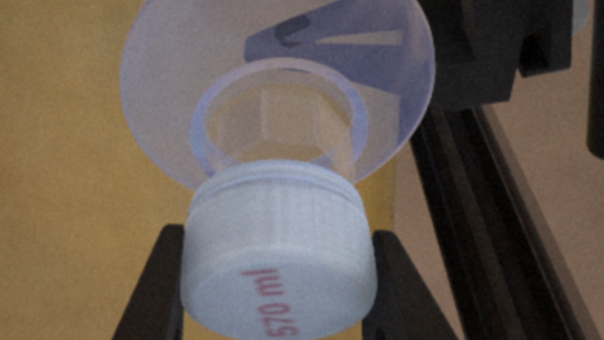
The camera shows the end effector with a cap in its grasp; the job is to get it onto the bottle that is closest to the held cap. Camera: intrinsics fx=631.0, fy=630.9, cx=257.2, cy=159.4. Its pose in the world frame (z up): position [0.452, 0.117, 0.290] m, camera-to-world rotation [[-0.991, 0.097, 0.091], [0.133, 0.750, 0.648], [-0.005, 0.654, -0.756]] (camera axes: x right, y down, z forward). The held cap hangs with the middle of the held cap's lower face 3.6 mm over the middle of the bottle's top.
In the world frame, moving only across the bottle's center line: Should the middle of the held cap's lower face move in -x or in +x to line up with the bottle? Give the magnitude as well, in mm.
1 mm -x

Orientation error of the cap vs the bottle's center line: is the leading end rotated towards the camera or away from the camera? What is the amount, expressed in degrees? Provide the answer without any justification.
8.3° towards

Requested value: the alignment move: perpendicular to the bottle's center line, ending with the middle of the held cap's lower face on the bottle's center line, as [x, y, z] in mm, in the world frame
[-1.4, -2.0, 0.0]

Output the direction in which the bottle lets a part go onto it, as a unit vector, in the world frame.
[0.00, 0.00, -1.00]

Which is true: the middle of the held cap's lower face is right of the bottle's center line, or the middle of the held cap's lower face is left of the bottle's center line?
Left

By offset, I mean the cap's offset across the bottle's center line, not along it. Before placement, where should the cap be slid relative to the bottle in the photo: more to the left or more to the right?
It should be slid more to the right.

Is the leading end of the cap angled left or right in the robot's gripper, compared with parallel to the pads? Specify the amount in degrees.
0.4° right

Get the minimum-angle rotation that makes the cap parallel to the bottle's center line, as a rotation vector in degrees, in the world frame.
[8, -1, 0]

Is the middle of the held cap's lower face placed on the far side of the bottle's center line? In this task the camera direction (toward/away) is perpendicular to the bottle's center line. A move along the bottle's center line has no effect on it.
Yes
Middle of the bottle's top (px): (281, 191)
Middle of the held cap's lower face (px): (276, 214)
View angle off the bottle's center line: 43.8°
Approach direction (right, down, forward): [0.00, -0.65, 0.76]
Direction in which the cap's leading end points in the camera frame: [0.00, -0.76, 0.65]
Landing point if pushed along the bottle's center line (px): (275, 200)
